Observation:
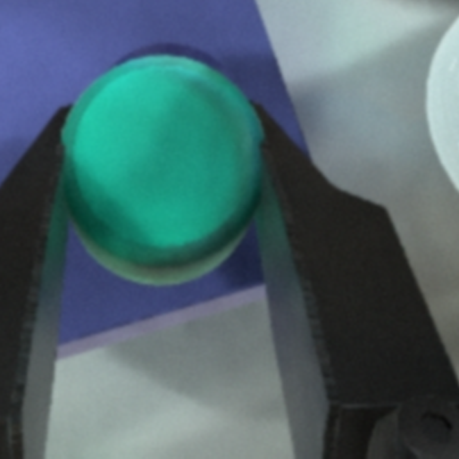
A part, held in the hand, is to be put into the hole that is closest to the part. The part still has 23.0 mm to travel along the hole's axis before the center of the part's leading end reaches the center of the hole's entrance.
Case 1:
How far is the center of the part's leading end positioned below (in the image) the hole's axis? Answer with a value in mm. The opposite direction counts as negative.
+17.7
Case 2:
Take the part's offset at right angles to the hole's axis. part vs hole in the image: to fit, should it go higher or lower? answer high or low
high
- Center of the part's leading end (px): (161, 181)
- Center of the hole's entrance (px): (168, 117)
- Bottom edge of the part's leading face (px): (159, 285)
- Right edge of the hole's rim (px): (247, 118)
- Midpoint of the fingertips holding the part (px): (160, 114)
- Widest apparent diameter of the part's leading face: 196 px
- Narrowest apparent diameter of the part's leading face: 189 px
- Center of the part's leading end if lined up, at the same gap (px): (170, 76)
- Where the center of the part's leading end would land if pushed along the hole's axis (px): (159, 210)
